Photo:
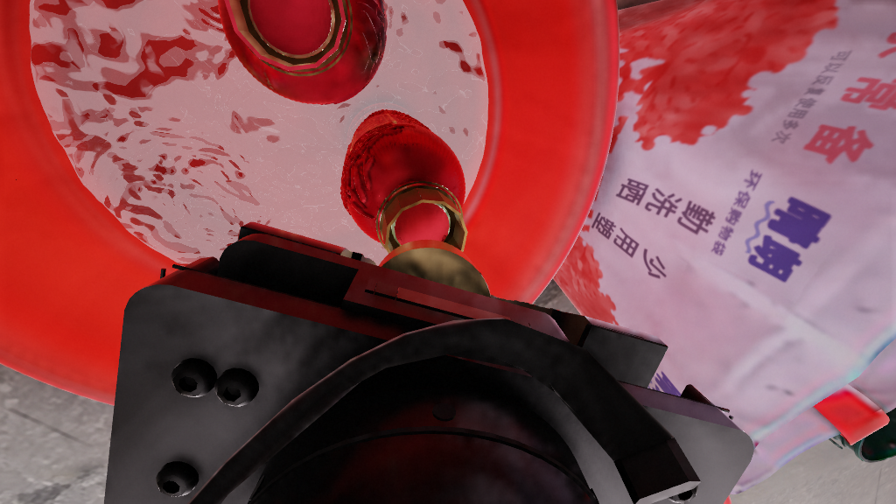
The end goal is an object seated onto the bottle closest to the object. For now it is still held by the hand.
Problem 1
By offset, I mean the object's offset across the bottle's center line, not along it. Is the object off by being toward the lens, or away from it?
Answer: Away from the lens, 6.1 mm.

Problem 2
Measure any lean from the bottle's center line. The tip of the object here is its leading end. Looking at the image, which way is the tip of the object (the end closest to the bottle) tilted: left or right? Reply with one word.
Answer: right

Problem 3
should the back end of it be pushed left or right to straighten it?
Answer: right

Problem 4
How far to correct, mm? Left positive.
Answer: -9.0 mm

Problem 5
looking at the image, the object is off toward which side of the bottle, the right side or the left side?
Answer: the left side

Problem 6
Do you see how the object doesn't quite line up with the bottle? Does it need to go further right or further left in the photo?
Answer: It needs to go further right.

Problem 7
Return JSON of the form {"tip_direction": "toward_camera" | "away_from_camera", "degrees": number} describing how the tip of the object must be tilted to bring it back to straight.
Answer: {"tip_direction": "toward_camera", "degrees": 19.2}

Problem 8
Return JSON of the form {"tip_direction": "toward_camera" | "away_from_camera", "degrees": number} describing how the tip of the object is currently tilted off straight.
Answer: {"tip_direction": "away_from_camera", "degrees": 19.2}

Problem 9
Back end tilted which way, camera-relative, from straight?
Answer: Toward the camera.
